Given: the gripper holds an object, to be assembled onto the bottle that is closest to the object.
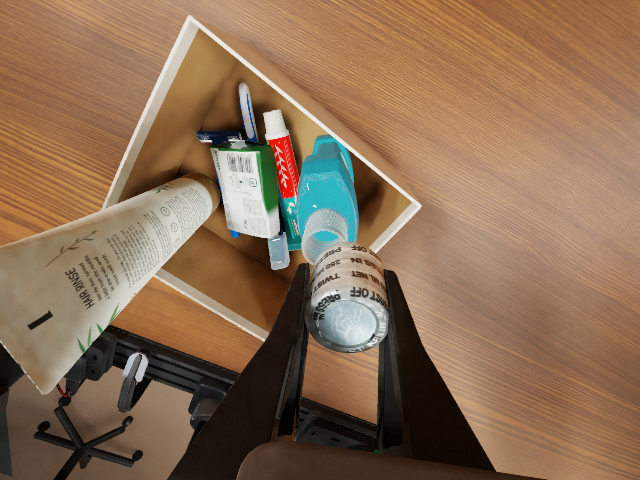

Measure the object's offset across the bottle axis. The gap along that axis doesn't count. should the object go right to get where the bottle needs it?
no
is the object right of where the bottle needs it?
yes
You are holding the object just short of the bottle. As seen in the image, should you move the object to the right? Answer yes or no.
No
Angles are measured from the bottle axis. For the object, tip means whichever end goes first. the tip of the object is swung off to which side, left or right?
right
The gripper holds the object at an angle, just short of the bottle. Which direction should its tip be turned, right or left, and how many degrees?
Left, 2 degrees
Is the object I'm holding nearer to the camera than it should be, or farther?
It's farther than it should be.
